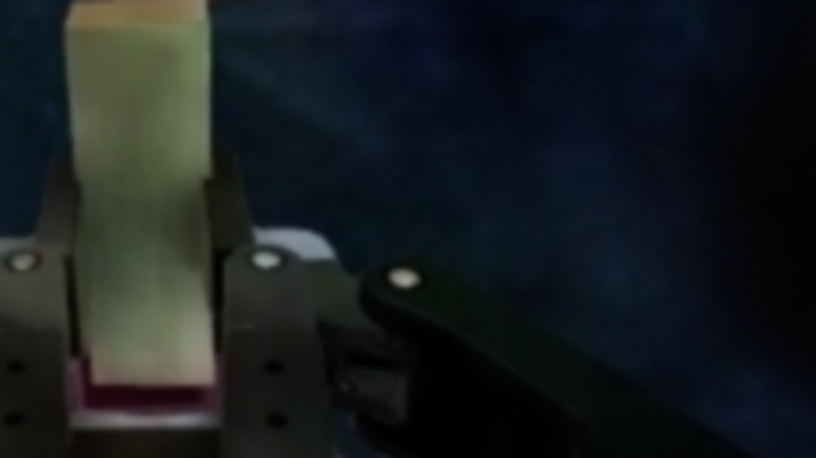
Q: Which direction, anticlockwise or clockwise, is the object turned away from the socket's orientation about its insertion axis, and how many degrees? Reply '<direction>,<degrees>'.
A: clockwise,5
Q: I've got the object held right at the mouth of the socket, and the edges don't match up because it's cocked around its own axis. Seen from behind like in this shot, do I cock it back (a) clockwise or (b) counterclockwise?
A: b
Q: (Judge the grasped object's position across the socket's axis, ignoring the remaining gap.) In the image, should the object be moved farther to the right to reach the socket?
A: No
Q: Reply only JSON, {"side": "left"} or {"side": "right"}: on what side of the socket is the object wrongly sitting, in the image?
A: {"side": "right"}
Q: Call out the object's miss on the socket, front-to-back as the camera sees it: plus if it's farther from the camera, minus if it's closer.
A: +2.7 mm
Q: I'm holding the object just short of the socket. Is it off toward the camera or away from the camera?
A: It's off away from the camera.
